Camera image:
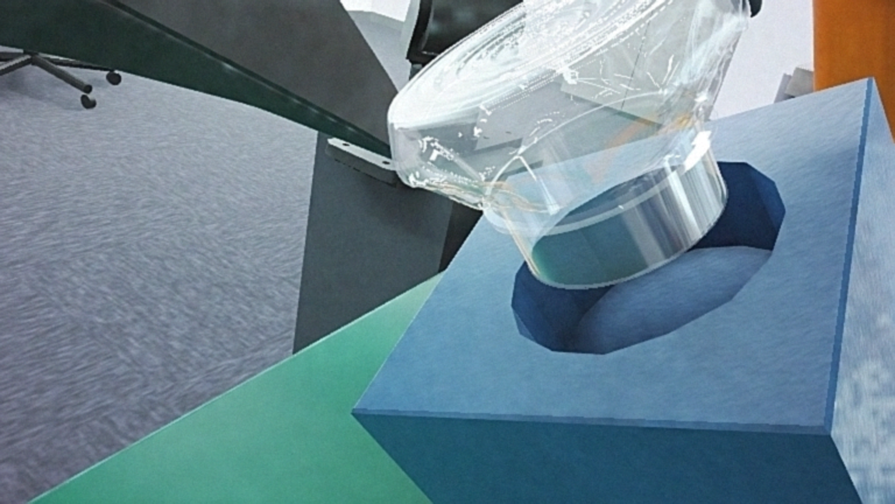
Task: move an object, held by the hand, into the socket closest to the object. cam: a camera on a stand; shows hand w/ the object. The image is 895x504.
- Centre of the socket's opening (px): (634, 247)
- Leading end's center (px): (620, 220)
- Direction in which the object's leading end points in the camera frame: [0.48, 0.77, 0.42]
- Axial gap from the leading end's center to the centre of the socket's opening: 0.7 cm
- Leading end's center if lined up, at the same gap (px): (619, 221)
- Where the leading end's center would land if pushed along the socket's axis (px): (635, 247)
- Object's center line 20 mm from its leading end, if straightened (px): (576, 140)

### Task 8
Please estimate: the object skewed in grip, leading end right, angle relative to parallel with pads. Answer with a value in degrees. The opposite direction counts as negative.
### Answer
+1

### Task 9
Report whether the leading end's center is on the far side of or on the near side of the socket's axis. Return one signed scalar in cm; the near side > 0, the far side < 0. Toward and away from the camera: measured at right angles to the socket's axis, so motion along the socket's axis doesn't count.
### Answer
0.0

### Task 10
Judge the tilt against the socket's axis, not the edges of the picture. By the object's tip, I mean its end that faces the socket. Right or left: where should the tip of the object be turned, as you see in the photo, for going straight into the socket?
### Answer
right
